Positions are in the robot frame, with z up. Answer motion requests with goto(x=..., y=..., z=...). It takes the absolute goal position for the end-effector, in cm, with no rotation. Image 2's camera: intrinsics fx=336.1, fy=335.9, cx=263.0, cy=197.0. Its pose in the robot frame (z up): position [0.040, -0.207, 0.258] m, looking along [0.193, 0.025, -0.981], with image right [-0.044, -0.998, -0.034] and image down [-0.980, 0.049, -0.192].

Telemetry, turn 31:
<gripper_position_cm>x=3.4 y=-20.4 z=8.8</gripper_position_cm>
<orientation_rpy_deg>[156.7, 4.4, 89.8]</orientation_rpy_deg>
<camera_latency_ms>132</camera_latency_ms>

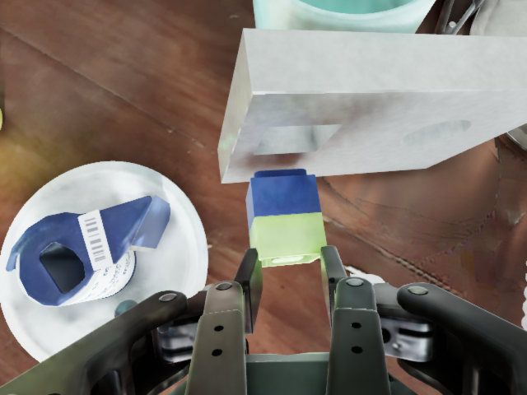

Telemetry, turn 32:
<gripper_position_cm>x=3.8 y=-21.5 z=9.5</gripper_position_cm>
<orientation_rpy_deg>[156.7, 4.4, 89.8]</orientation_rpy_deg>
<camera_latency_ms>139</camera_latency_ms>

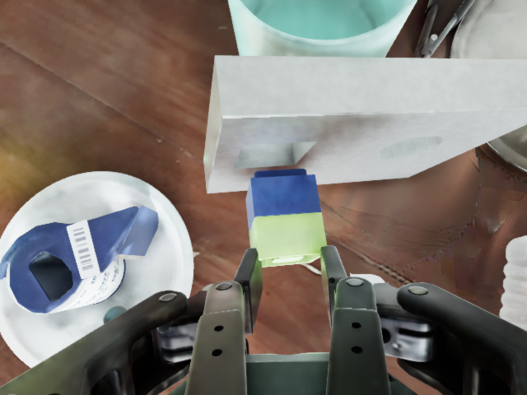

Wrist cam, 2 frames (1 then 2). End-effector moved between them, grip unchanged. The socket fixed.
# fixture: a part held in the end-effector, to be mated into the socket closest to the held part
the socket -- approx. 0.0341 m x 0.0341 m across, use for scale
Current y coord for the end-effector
-21.5
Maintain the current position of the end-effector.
goto(x=3.8, y=-21.5, z=9.5)
